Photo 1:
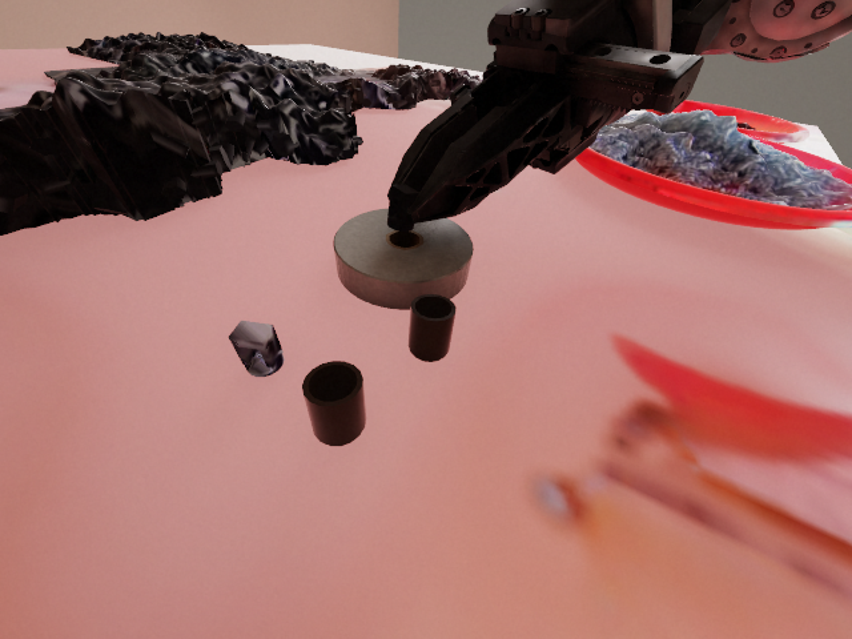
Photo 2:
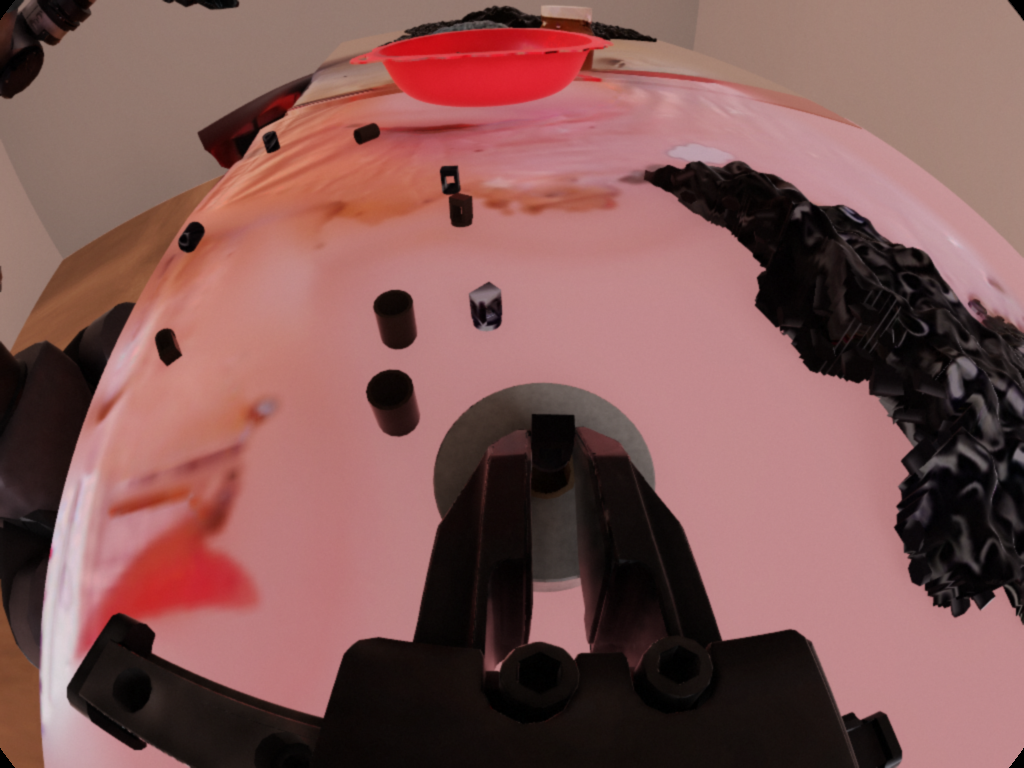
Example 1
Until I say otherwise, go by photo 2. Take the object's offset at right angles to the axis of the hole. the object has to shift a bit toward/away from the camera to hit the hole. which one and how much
toward, 2.2 mm
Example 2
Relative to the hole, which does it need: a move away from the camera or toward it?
toward
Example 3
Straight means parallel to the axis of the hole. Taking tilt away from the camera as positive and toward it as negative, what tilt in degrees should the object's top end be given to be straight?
+8.4°
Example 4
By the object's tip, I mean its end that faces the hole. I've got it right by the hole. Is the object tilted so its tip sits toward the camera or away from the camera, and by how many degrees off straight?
Tip away from the camera, 8.4°
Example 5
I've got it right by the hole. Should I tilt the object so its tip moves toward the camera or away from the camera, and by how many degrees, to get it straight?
Tip toward the camera, 8.4°
